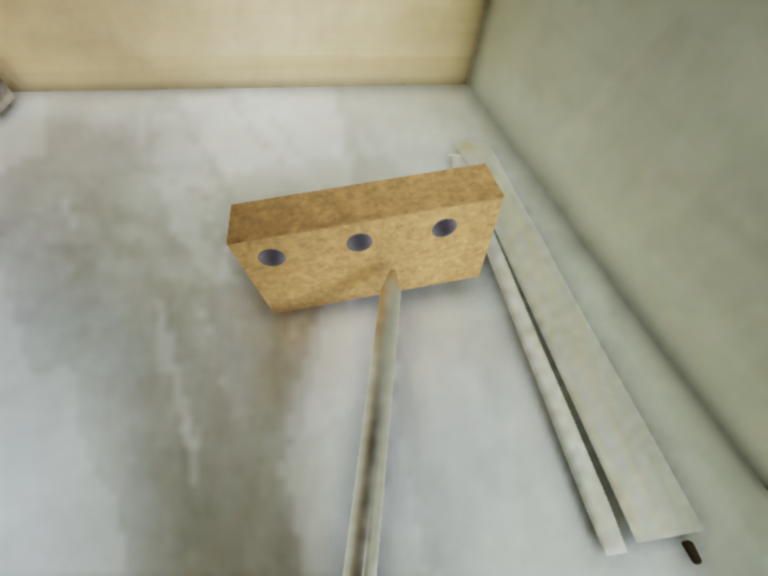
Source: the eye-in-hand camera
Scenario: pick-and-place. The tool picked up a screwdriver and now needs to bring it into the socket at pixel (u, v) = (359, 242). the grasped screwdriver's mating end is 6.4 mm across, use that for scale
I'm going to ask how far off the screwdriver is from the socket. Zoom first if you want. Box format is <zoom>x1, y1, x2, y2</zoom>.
<zoom>310, 170, 500, 360</zoom>
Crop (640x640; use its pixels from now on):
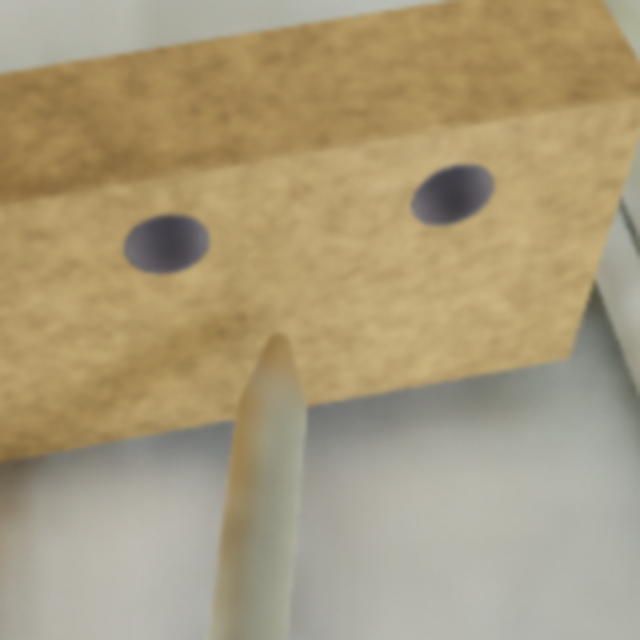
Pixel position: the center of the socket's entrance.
(167, 245)
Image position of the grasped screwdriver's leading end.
(279, 340)
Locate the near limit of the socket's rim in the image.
(159, 218)
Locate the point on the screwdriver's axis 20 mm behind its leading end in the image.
(260, 522)
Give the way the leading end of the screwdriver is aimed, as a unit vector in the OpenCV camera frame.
[0.10, -0.81, 0.58]
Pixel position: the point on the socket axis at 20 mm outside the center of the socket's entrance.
(200, 423)
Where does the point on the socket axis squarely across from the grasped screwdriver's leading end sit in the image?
(177, 301)
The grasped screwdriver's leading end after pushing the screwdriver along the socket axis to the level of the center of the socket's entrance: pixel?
(266, 286)
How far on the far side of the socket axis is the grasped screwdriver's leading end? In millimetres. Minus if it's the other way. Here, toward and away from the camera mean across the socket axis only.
9.0
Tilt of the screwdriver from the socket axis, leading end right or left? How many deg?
Right, 16°
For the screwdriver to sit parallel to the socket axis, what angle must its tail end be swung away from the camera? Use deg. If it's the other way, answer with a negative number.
3
